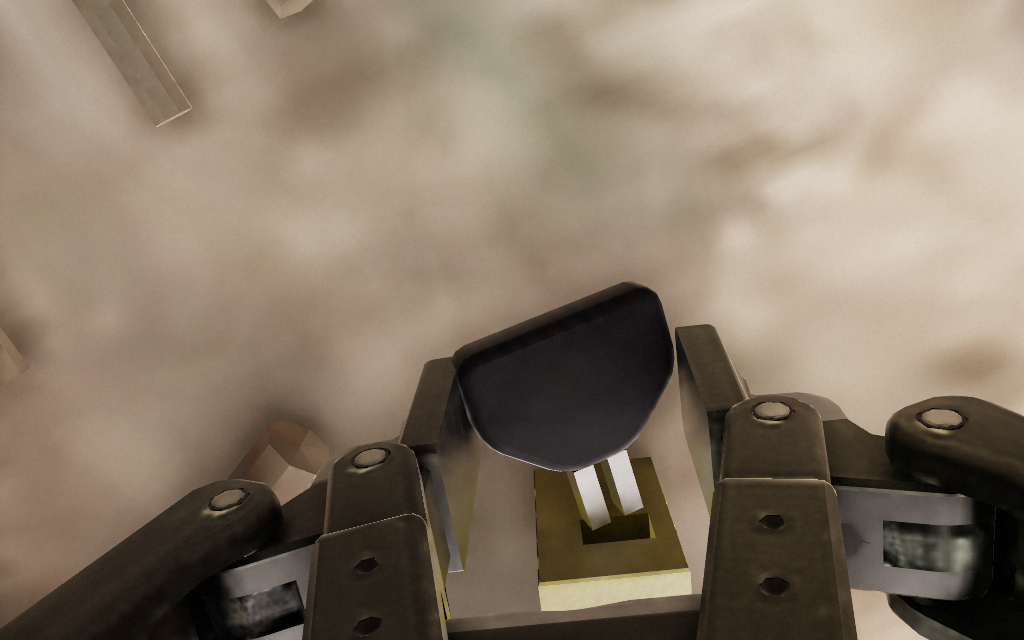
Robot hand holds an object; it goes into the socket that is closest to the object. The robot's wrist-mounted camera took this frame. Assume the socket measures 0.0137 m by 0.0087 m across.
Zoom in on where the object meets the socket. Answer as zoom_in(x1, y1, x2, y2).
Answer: zoom_in(440, 300, 690, 550)
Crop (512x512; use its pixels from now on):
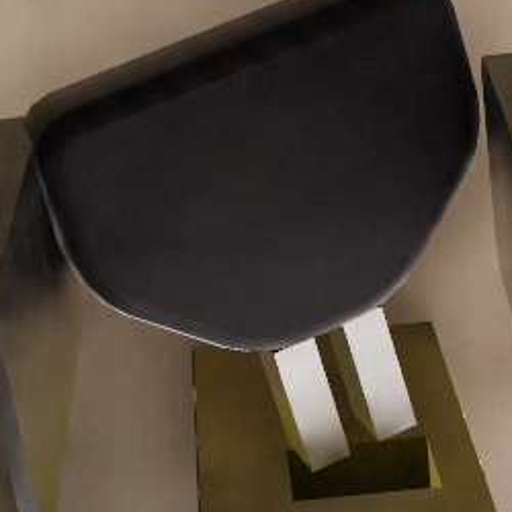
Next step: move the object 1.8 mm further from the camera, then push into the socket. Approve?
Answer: Not yet. That move goes the wrong way. Tilt the object's back end 10.7° to the right, pivoting on its leading end. Roll it 17.0° clockwise, as seen from its back end. Move the object 1.8 mm nearer to the camera. Then guide it straight in.
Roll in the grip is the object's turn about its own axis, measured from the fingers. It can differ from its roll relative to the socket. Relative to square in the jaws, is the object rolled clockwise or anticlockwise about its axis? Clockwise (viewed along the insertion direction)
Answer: Anticlockwise
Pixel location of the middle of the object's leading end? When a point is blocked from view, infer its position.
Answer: (352, 434)
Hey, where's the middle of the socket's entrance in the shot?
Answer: (361, 468)
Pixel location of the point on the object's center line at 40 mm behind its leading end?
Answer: (232, 54)
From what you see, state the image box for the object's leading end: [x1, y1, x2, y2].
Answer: [289, 397, 416, 472]
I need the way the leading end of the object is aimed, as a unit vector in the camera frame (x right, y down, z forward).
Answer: [0.30, 0.91, 0.29]
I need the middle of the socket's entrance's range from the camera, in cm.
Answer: 16.1 cm
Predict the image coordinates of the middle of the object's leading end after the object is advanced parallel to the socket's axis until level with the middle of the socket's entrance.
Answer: (354, 457)
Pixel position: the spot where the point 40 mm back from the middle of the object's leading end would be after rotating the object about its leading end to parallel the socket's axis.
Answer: (315, 36)
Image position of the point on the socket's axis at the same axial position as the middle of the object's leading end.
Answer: (359, 444)
